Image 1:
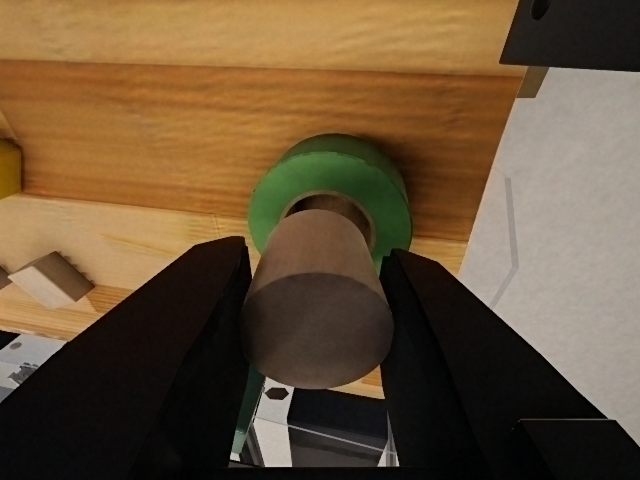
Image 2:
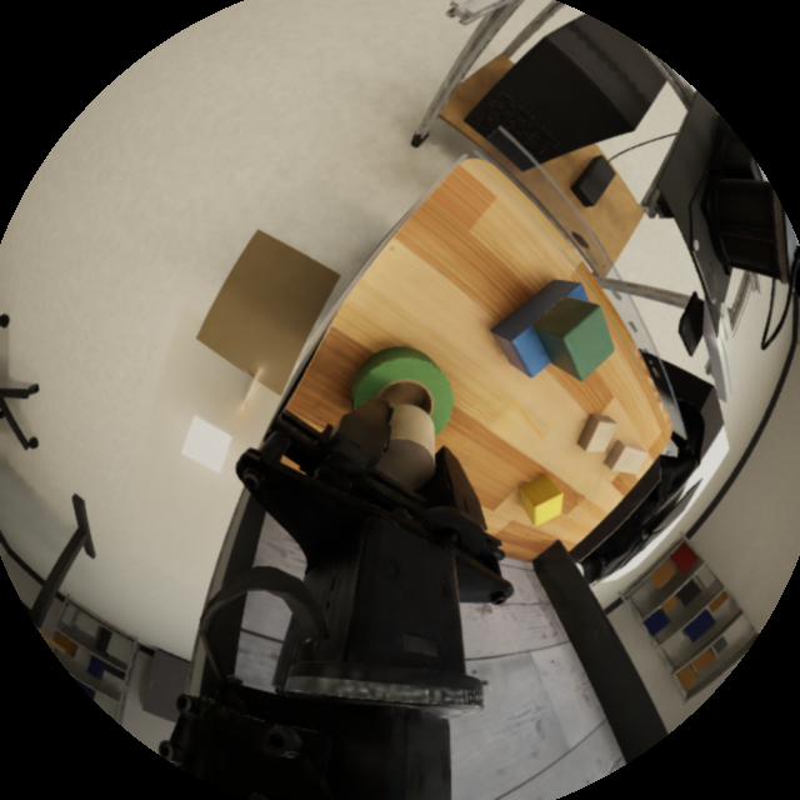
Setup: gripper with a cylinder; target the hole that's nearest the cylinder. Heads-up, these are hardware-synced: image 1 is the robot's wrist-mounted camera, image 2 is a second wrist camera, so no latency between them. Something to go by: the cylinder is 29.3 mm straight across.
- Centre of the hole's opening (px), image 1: (326, 235)
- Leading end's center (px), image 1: (316, 257)
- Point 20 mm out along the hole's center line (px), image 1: (315, 273)
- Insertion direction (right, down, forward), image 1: [0.17, -0.55, 0.81]
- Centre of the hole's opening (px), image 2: (404, 407)
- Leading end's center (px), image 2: (405, 429)
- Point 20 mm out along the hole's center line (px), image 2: (410, 425)
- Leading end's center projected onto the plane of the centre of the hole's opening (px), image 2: (400, 413)
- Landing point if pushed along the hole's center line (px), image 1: (325, 225)

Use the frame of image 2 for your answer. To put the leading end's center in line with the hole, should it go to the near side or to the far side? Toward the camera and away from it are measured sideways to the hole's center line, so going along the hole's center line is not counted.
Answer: Near side

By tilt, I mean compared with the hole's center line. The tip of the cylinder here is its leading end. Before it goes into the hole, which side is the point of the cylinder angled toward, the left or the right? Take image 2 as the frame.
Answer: It's angled toward the right.

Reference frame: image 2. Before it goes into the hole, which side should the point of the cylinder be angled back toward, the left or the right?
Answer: It should be angled back toward the left.

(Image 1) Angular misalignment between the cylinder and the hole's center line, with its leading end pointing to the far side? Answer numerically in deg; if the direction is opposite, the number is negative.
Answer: 10

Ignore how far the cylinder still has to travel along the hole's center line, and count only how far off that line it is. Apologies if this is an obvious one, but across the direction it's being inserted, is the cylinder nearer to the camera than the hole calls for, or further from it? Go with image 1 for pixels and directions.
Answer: nearer

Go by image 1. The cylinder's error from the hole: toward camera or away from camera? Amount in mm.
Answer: Toward camera, 4.0 mm.

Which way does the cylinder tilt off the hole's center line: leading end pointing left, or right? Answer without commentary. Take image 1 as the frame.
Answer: Left

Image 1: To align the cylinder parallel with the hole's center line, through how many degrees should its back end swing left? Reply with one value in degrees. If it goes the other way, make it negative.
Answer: 8
